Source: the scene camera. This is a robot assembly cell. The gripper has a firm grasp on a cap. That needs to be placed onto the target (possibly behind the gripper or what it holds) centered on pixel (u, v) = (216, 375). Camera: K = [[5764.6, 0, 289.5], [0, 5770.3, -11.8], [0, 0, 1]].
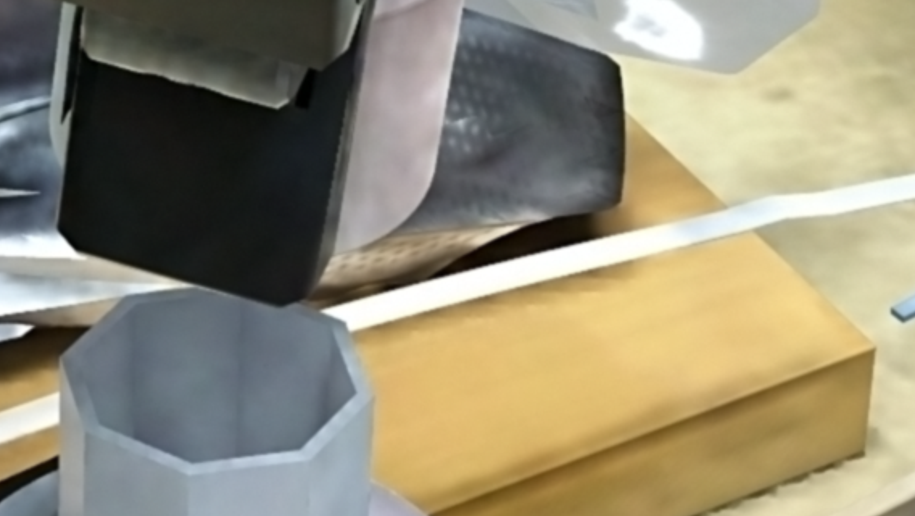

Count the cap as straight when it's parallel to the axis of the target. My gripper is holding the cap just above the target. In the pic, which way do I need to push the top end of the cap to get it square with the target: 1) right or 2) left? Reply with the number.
2
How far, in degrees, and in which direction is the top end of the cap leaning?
5° to the right
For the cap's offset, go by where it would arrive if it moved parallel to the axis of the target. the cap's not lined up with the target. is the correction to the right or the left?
to the left
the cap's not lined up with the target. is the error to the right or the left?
to the right
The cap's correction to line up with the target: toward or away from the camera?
Toward
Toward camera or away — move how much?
2 mm toward the camera.
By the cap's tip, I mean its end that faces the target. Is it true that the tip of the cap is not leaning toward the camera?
Yes
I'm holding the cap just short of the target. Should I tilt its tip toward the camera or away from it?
Toward the camera.
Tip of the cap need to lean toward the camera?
Yes
